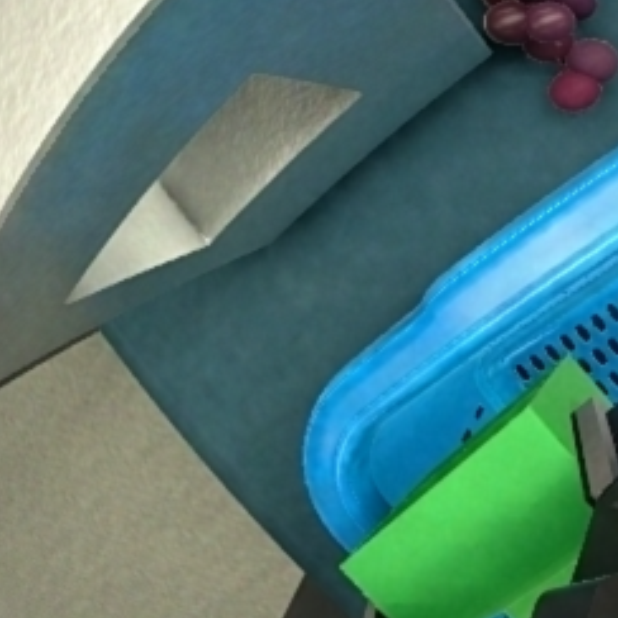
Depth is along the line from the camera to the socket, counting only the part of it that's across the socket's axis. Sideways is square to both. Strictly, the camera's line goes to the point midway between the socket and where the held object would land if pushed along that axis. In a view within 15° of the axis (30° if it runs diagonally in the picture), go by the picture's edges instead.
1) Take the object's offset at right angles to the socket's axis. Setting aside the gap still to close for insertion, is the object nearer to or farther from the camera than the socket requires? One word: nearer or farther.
farther
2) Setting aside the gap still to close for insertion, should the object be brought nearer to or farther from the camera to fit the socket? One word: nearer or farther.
nearer
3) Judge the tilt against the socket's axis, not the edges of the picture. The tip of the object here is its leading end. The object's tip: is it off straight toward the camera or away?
Away, by 14°.
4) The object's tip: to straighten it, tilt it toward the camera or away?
Toward, by 14°.
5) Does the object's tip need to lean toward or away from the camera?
It needs to lean toward the camera.
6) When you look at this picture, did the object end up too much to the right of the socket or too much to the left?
right
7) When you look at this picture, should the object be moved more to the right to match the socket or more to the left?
left
